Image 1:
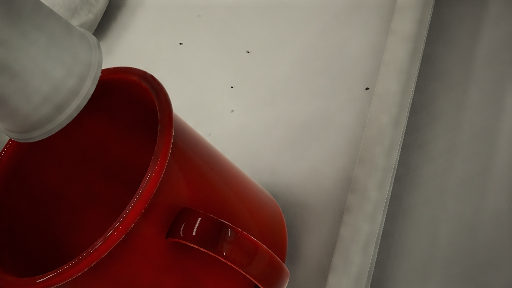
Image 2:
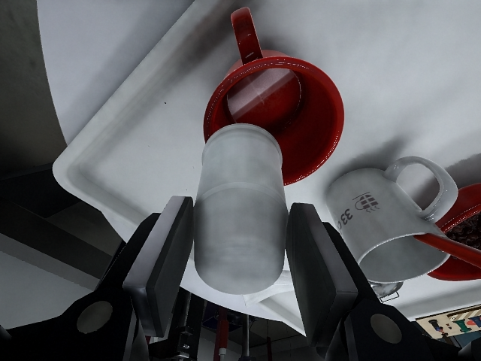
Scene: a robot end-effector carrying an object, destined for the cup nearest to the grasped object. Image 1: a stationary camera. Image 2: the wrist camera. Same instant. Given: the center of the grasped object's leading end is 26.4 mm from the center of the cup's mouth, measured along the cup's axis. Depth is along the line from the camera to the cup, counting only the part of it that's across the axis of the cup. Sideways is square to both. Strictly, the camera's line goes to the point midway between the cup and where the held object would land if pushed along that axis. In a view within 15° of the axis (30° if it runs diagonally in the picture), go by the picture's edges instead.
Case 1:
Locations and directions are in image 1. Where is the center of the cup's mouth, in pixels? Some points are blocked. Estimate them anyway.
(66, 173)
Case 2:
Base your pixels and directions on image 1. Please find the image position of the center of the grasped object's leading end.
(51, 86)
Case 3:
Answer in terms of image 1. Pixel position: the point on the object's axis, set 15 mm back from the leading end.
(23, 62)
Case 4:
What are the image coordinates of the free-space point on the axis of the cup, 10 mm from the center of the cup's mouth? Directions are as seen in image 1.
(47, 159)
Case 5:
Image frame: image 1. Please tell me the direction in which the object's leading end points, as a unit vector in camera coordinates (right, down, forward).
[0.56, 0.51, 0.65]
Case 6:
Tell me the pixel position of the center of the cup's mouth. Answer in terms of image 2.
(272, 136)
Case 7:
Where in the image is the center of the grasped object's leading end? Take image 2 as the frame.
(241, 161)
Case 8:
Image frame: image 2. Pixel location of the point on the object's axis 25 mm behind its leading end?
(241, 186)
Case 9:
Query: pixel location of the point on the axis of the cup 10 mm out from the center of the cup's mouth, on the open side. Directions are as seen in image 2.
(274, 143)
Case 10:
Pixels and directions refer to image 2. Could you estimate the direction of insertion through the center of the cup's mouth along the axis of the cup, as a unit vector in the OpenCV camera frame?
[0.01, -0.60, 0.80]
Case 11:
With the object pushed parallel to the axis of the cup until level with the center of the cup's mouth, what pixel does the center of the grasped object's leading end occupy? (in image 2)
(242, 140)
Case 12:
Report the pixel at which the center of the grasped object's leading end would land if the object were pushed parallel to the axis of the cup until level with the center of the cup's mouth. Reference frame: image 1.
(100, 126)
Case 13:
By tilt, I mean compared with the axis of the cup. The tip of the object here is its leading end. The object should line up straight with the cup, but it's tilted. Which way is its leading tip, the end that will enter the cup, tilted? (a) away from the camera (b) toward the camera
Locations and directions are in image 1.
a
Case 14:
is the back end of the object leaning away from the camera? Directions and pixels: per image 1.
no
